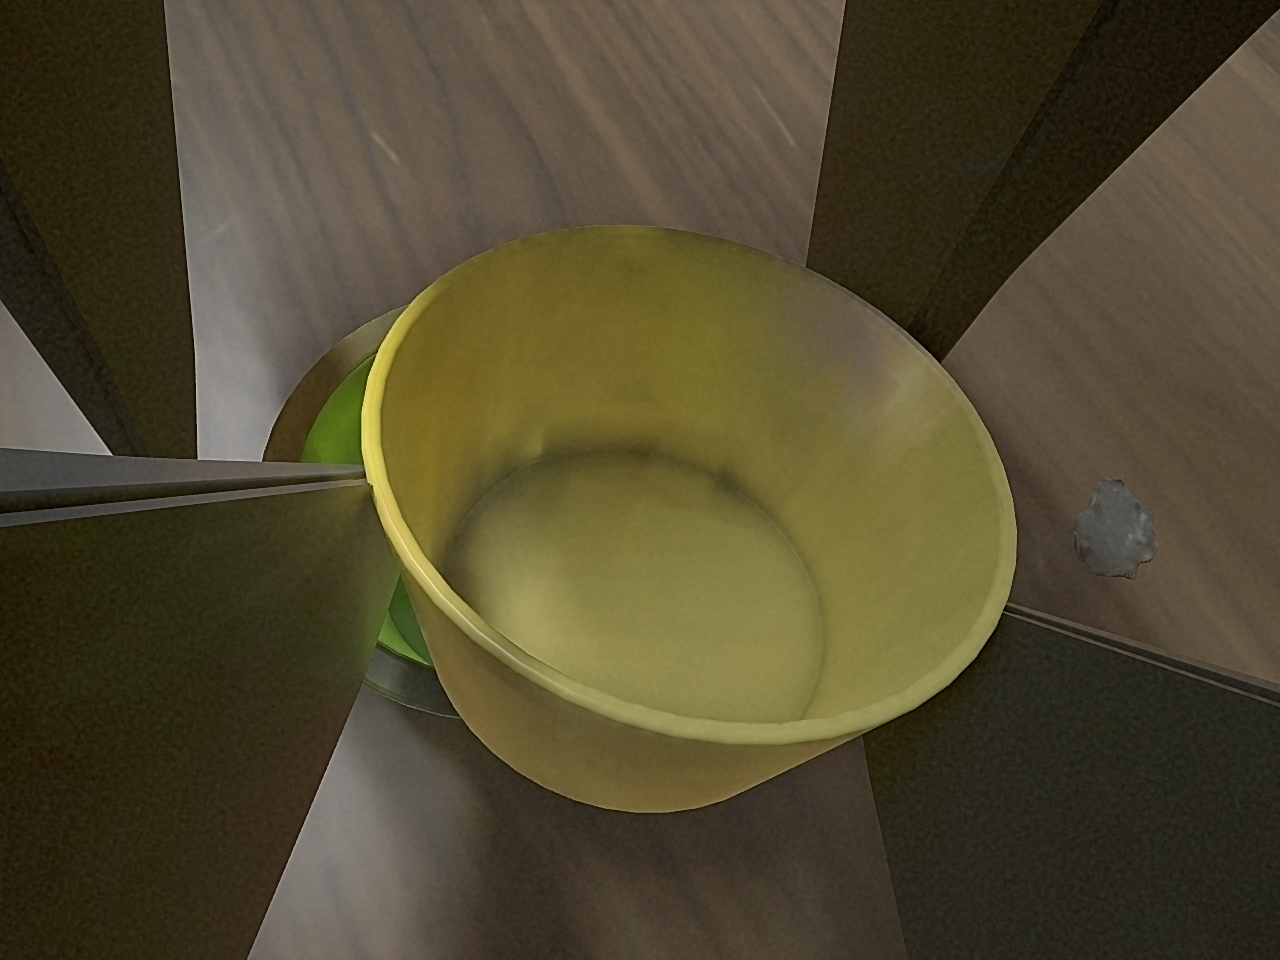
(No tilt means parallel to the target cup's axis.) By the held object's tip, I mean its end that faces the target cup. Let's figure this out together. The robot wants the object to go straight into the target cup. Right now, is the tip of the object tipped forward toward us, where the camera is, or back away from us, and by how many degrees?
Forward toward us, 14 degrees.

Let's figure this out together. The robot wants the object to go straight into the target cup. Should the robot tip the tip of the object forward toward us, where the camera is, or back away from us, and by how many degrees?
Back away from us, 14 degrees.

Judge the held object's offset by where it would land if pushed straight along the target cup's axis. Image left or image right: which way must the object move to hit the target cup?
Image left

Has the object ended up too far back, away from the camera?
No

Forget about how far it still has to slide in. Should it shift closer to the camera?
No
